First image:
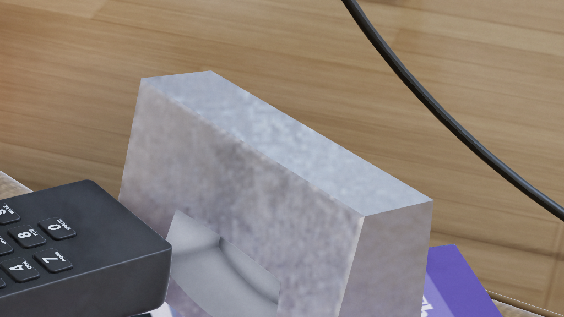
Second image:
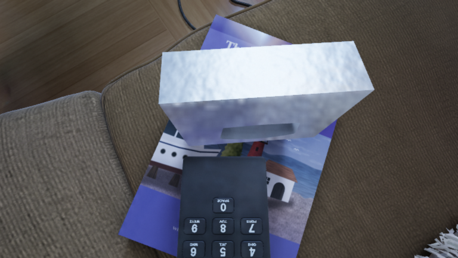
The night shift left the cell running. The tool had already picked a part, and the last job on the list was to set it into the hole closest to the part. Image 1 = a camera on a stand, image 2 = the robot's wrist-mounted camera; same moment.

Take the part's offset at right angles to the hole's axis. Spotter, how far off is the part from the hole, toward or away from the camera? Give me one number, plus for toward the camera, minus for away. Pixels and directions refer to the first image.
-17 mm
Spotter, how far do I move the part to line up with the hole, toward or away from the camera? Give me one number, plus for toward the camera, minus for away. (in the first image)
+17 mm
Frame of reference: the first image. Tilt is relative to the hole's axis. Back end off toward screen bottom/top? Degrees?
Toward screen bottom, 2°
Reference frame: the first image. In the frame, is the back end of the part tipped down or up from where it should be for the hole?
down
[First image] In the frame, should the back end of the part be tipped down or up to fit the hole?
up
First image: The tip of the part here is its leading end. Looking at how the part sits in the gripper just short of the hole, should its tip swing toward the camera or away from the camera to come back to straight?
Its tip should swing 7° away from the camera.
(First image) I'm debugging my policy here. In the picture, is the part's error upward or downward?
Upward
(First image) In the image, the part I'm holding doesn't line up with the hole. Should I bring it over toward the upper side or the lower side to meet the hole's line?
lower
